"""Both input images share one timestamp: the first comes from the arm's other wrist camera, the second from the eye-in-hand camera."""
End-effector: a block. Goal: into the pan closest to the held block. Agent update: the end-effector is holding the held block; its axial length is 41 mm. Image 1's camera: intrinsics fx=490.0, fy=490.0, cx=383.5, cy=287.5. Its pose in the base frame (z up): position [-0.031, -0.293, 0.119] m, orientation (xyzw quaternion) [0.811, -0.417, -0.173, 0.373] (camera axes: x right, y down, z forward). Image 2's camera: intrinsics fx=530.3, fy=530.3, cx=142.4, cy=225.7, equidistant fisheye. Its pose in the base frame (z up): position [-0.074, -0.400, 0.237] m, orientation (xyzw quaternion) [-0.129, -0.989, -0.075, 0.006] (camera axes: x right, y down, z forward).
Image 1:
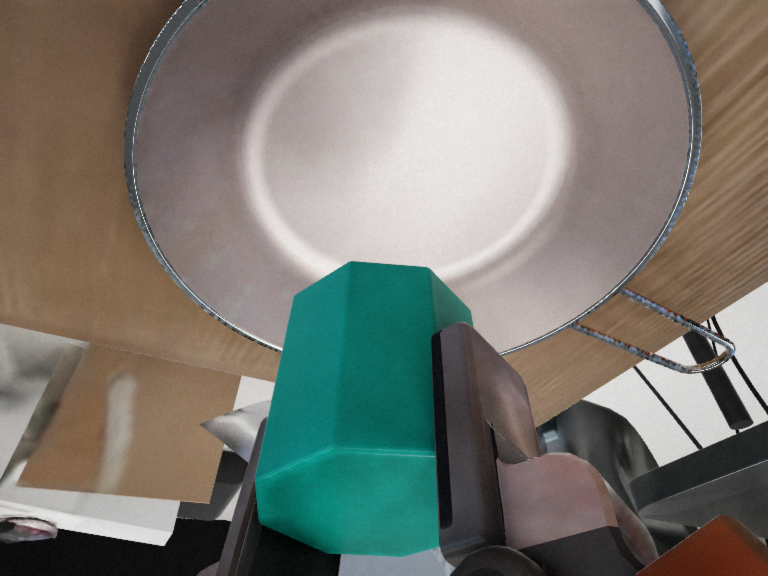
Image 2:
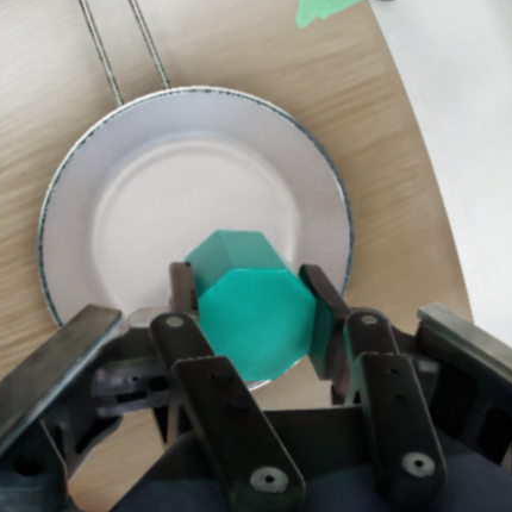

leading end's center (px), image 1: [379, 327]
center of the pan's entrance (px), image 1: [409, 231]
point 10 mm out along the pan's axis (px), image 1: [412, 258]
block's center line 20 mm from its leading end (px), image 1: [378, 403]
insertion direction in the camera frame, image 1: [-0.03, -0.75, 0.66]
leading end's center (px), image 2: [235, 278]
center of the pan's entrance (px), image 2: [202, 253]
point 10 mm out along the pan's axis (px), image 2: [205, 258]
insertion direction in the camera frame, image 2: [-0.03, -0.15, 0.99]
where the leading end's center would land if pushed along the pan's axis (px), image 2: [221, 261]
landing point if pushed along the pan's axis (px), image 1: [376, 238]
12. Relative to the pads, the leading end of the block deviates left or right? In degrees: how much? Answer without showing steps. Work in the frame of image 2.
0.0°
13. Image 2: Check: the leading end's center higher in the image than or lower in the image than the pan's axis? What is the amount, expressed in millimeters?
3.5 mm lower
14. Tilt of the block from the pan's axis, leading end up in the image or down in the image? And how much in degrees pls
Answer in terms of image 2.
6.6° up
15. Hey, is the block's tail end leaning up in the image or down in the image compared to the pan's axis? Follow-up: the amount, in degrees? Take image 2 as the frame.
6.6° down
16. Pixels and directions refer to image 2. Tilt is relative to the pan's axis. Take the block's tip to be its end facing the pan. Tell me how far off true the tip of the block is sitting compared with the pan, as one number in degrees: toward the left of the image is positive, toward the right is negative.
-2.7°
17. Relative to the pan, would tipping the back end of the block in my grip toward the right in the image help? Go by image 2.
Yes
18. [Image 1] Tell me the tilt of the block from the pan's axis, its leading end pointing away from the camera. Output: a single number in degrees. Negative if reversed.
7.0
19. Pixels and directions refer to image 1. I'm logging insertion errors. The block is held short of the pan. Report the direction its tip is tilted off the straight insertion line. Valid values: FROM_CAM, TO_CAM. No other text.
FROM_CAM
